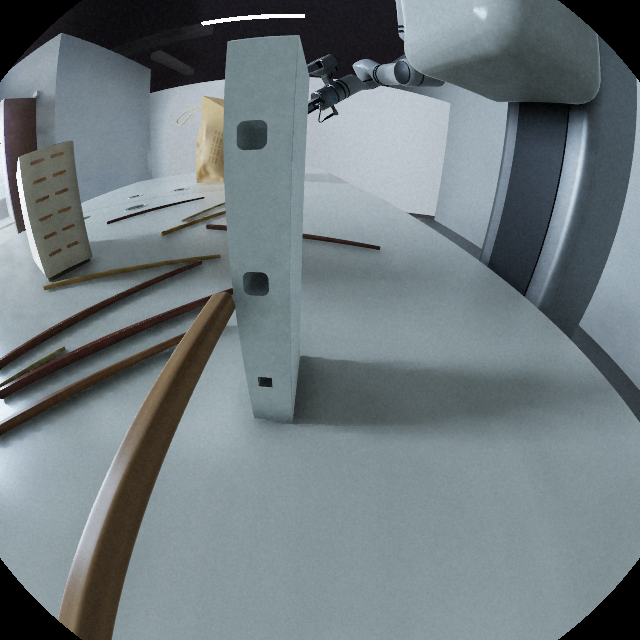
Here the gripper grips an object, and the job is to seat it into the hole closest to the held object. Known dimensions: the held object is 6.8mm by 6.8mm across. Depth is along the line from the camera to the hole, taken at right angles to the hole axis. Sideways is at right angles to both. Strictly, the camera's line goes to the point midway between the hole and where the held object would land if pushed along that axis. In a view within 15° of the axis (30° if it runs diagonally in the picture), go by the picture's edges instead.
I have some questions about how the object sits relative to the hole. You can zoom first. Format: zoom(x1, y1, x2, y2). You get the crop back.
zoom(190, 240, 310, 360)
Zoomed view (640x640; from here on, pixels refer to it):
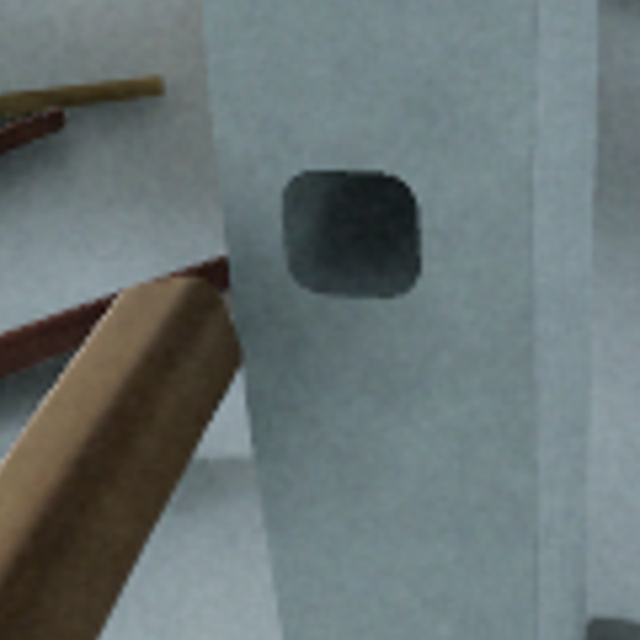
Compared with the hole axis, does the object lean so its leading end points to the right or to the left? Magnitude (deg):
Right, 1.0 deg
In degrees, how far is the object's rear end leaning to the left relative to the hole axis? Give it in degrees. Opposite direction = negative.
+1.0
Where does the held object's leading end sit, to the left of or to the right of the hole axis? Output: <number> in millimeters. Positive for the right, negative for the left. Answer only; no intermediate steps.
-5.9
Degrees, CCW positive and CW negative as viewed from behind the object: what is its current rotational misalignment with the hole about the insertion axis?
12.9°
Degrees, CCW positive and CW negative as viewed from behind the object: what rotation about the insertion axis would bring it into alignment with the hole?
-12.9°
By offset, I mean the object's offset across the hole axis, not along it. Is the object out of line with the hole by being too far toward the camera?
No
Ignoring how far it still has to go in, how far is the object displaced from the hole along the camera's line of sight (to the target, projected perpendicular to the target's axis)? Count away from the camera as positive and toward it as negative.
+8.2 mm
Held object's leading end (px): [183, 325]
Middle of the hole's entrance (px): [350, 235]
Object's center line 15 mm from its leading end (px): [87, 480]
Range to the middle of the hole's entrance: 8.3 cm
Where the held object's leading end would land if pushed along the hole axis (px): [203, 291]
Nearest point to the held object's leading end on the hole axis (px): [335, 268]
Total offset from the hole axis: 10.1 mm
